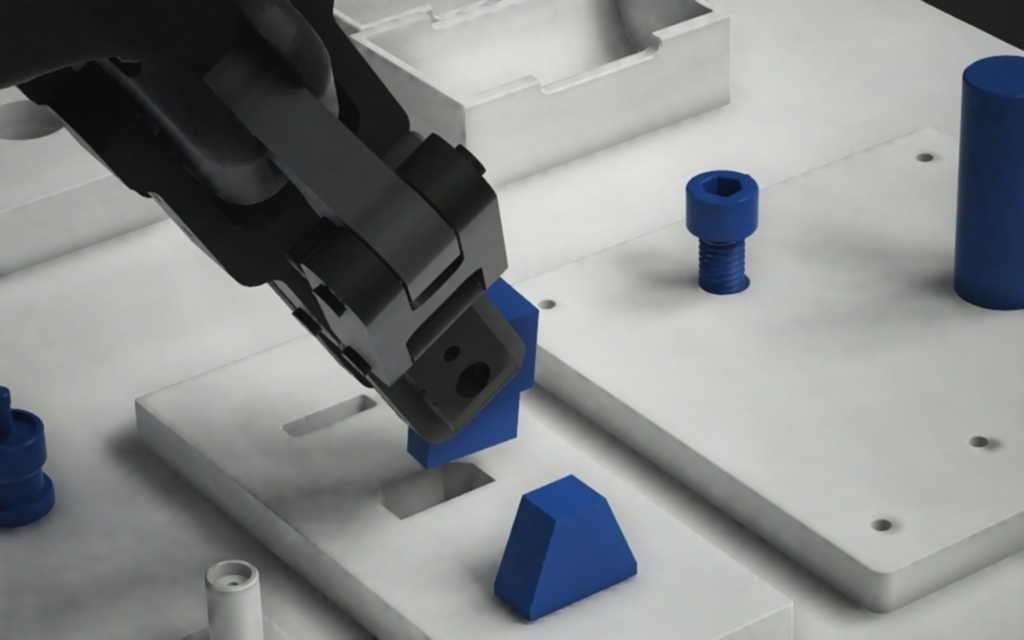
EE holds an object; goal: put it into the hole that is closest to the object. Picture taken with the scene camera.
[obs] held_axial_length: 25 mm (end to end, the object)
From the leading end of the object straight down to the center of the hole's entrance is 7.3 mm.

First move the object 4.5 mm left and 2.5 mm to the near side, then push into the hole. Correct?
Not yet. Tilt the object's top 5° left and 4° to the far side, pivoting on its leading end. Then make that move, and guide it straight in.
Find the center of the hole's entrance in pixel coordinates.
(430, 486)
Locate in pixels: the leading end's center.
(456, 439)
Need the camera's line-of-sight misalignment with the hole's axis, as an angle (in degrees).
57°
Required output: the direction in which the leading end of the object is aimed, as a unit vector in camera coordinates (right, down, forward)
[-0.06, 0.83, 0.56]
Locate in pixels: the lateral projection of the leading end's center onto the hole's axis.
(429, 448)
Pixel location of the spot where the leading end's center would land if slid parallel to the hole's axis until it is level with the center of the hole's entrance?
(458, 476)
